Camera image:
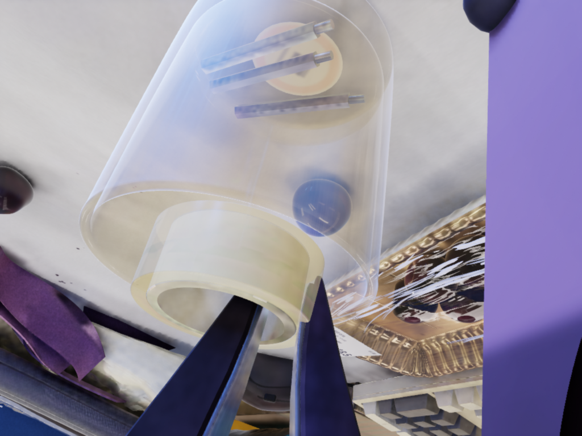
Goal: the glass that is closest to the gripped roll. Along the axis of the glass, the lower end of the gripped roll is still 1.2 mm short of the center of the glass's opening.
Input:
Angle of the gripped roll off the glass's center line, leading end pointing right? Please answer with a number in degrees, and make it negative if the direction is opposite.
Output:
0
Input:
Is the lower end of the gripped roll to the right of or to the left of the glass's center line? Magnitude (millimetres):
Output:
1.4 mm right
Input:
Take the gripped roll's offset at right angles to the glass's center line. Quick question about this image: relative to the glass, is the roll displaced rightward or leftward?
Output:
It's displaced rightward.
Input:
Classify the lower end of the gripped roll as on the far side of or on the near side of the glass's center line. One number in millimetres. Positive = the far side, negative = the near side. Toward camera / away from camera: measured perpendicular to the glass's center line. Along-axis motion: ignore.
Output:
-16.8
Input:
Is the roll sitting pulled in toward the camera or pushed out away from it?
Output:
Pulled in toward the camera, 16.8 mm.
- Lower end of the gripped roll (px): (239, 249)
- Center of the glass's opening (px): (227, 271)
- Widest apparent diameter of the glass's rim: 285 px
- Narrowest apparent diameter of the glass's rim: 120 px
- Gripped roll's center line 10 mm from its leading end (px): (229, 287)
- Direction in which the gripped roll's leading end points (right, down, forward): [0.19, -0.83, 0.52]
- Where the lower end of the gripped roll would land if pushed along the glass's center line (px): (240, 245)
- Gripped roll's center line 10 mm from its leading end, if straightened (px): (229, 286)
